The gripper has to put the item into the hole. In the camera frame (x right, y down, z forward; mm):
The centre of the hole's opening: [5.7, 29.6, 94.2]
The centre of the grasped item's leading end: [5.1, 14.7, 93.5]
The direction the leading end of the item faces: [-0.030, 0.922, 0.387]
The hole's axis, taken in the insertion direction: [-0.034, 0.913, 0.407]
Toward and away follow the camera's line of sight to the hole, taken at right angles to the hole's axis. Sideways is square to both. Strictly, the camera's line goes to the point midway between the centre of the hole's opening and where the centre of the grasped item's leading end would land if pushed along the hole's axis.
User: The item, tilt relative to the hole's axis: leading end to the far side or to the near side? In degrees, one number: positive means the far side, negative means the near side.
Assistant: -1
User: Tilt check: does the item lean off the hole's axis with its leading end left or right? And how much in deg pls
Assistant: 0°
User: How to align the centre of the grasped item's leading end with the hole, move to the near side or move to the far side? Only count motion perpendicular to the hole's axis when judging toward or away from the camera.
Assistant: Near side
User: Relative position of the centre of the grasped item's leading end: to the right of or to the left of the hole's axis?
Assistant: Left
